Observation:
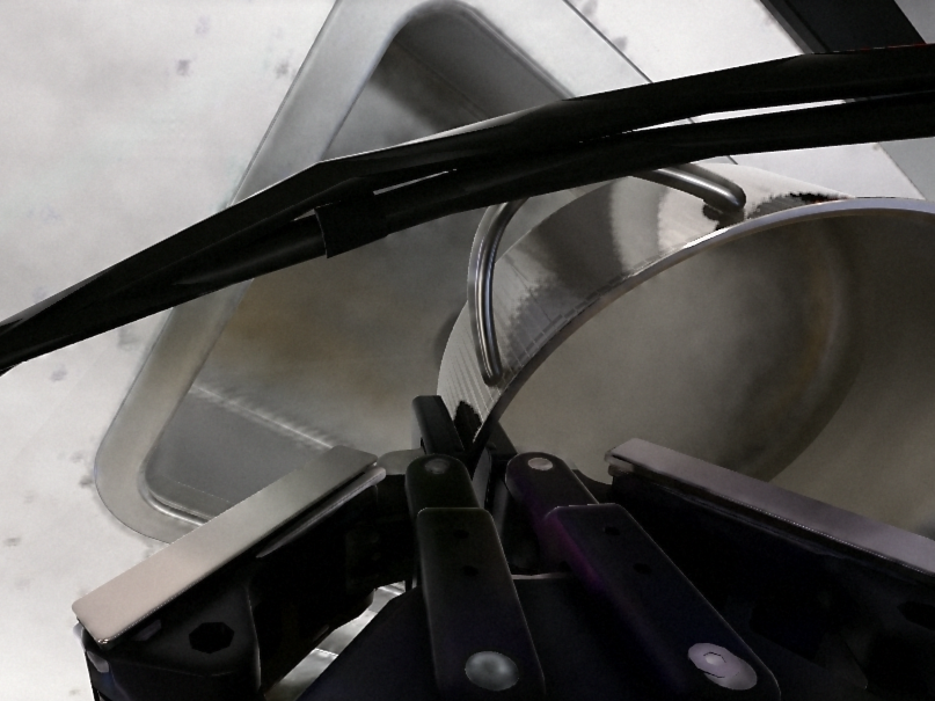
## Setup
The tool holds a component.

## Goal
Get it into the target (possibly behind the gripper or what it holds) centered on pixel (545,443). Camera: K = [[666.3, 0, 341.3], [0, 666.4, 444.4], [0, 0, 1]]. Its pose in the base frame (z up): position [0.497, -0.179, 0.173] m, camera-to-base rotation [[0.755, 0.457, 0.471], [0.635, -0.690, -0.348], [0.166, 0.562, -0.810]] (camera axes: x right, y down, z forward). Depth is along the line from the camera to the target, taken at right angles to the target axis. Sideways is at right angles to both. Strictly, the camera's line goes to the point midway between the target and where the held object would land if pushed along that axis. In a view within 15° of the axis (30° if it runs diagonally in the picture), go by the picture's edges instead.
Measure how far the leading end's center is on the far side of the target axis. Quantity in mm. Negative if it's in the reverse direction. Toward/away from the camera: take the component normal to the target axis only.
-13

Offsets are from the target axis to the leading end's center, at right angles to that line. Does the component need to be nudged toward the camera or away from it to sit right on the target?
Away from it

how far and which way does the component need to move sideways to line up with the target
34 mm left

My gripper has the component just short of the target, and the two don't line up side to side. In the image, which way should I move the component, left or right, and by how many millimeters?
Left, 34 mm

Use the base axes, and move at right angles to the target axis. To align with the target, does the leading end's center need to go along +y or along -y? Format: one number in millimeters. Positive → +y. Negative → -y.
-36

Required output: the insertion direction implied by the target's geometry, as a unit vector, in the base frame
[0.00, 0.00, -1.00]

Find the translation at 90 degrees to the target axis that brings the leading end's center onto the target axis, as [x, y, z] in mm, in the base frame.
[9.6, -35.7, 0.0]

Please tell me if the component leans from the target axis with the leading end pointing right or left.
Right

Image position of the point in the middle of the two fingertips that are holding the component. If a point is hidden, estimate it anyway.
(446, 426)

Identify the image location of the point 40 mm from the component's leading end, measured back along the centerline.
(694, 441)

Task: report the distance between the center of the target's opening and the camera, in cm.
23.3 cm

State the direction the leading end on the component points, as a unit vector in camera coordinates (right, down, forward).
[-0.06, -0.58, 0.81]

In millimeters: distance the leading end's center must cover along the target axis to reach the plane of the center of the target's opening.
10 mm

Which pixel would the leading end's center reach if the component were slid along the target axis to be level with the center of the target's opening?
(612, 349)
